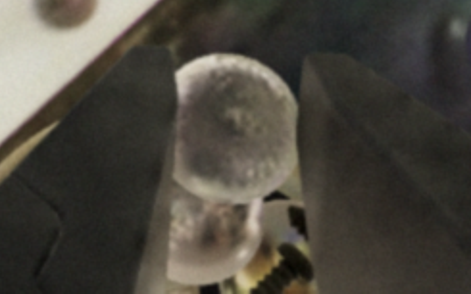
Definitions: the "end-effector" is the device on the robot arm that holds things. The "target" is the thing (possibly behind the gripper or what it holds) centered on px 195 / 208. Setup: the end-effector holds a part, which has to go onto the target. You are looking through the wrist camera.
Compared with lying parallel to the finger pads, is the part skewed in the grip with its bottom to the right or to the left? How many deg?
Left, 1.2°
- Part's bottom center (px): (226, 128)
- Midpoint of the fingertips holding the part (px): (224, 97)
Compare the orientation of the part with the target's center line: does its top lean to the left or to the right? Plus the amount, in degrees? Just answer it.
Right, 4.1°
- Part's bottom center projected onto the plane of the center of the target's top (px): (222, 145)
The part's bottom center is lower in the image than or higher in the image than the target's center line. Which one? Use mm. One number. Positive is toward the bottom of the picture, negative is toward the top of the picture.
-6.8
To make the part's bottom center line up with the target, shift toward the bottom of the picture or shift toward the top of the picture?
Down
